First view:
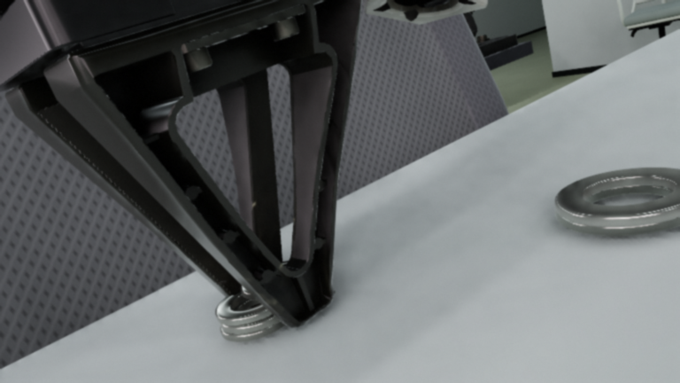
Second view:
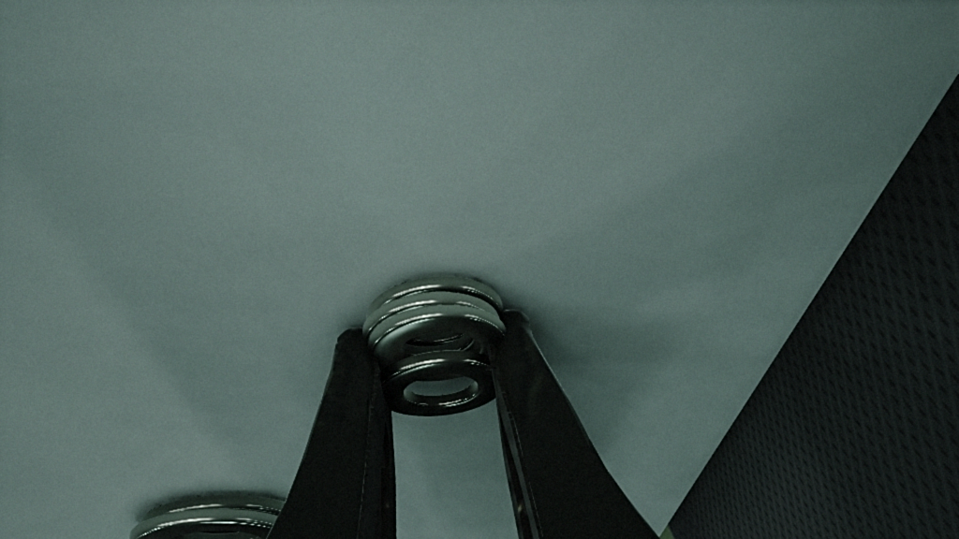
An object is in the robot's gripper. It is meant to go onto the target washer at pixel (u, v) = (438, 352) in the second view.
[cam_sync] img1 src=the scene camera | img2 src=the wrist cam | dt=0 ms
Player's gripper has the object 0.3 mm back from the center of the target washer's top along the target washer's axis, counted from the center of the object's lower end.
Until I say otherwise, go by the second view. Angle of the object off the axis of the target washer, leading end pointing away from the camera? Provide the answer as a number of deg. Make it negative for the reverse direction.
-1

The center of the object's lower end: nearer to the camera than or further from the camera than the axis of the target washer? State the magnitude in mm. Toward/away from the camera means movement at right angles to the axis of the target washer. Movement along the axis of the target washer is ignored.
further, 8 mm

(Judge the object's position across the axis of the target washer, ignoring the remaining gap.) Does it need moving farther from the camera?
No.
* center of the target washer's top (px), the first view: [252, 297]
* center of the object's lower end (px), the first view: [278, 282]
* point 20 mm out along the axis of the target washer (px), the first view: [227, 224]
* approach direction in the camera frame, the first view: [0.26, 0.93, 0.25]
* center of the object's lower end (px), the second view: [439, 379]
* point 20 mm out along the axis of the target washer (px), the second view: [452, 493]
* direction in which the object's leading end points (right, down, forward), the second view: [-0.11, -0.84, 0.53]
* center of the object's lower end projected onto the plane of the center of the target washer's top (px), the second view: [439, 377]
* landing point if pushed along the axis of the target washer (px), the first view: [279, 283]
